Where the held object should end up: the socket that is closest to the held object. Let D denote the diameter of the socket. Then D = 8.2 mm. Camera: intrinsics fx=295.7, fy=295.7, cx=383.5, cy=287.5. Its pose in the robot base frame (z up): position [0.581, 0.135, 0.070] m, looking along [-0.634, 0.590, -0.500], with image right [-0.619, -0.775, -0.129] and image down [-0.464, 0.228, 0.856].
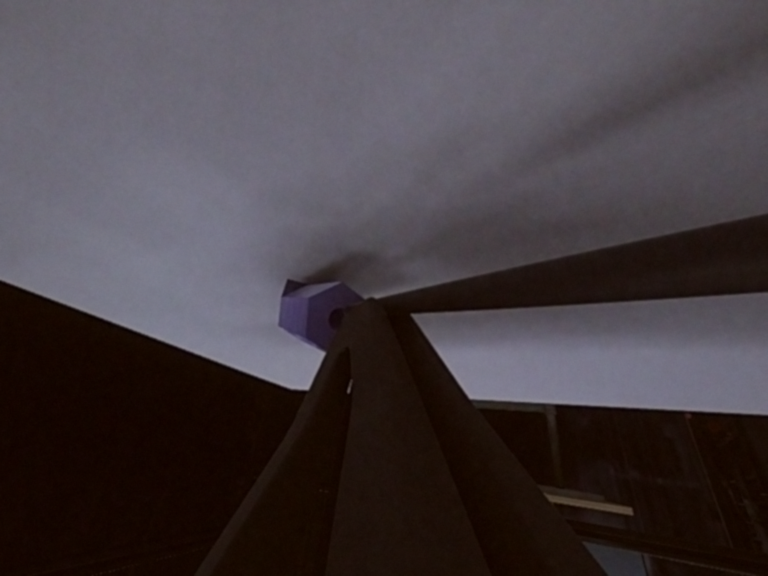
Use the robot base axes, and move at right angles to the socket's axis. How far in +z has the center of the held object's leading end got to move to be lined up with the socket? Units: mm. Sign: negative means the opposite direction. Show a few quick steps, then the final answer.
Move down in the image ≈ 3.3 mm, along [-0.30, 0.27, 0.92]
Move away from the camera ≈ -2.4 mm, along [-0.92, -0.33, -0.20]
z: 3.3 × 0.92 + -2.4 × -0.2 = 3.5 mm
=> 3.5

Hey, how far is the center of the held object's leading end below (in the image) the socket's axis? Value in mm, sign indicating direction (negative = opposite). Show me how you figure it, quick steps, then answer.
Leading end at (347, 311), socket at (339, 319)
Gap along the axis ≈ 0.4 mm
Pushed straight in, it lands at (347, 311)
Its miss has a component of 9.4 px up in the image
Scale that way ≈ 2.85 px/mm
Offset = 9.4 / 2.85 = 3.3 mm
=> -3.3

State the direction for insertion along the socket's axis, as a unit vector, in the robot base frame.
[-0.25, 0.90, -0.35]

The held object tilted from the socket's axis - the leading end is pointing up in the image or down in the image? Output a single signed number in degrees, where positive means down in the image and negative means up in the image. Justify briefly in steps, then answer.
Leading end at (347, 311)
50 mm back along its center line: (441, 298)
If it were straight, that would be at (442, 321)
The difference has a component of 22.9 px up in the image
At about 4.77 px/mm, that's 22.9 / 4.77 = 4.8 mm
Its rear end leans asin(4.8 / 50) = 6° that way, so its leading end points down in the image
=> 6

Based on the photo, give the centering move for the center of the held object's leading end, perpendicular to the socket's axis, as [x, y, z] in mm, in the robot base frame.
[1.2, 1.7, 3.5]

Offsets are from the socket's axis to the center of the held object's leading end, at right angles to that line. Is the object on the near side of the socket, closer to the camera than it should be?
No

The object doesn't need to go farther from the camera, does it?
No, it doesn't.
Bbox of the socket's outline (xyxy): [328, 307, 350, 331]
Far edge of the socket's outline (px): (350, 320)
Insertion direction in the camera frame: [-0.50, 0.03, 0.87]
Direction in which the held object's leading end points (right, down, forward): [-0.50, 0.12, 0.86]
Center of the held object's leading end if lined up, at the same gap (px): (340, 319)
